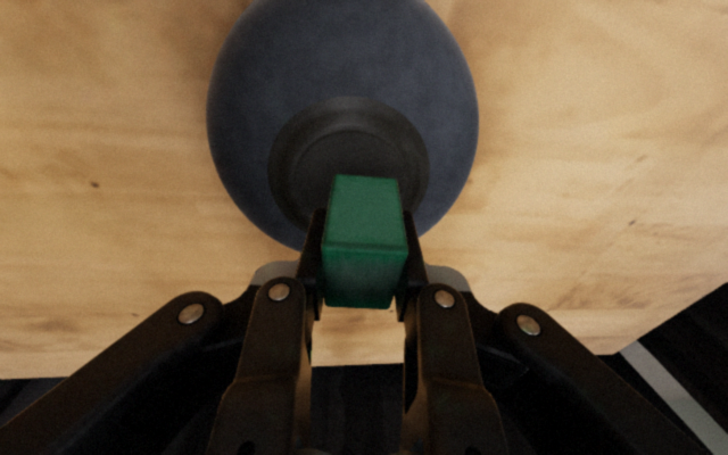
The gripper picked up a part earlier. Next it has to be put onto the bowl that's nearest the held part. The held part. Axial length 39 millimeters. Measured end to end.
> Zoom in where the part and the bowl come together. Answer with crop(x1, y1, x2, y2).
crop(210, 70, 500, 360)
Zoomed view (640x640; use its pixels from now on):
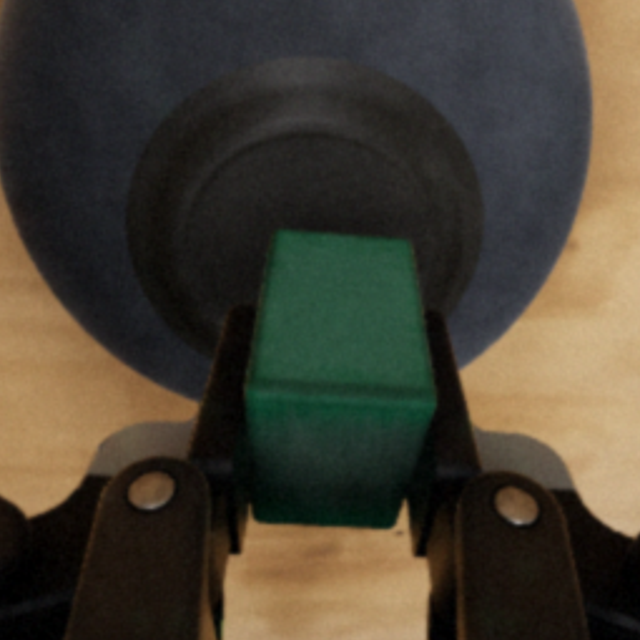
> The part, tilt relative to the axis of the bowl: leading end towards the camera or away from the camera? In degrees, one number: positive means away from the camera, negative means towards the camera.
-6.0
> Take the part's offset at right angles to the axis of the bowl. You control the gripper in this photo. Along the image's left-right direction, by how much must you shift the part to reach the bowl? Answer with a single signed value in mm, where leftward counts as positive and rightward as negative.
+4 mm
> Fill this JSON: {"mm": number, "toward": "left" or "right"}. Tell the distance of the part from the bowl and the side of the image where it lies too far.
{"mm": 4, "toward": "right"}
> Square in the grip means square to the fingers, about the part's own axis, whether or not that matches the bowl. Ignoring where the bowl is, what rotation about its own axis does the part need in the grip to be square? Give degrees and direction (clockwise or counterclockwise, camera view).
1.8° counterclockwise
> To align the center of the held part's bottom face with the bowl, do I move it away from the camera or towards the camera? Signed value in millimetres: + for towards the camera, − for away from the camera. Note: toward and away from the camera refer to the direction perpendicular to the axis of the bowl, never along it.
2
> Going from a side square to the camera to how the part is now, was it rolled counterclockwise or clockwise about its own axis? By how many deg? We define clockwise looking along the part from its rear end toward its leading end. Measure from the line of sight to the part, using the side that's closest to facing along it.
clockwise, 3.9°
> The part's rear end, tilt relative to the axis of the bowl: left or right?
left
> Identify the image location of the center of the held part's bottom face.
[334, 306]
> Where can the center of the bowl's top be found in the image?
[310, 259]
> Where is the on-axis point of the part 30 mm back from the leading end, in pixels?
[332, 425]
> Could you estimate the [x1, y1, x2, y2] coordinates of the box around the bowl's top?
[156, 101, 457, 370]
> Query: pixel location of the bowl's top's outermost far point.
[323, 371]
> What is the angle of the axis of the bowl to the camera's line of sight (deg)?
29.1°
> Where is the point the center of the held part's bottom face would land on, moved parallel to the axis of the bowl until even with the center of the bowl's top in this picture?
[329, 265]
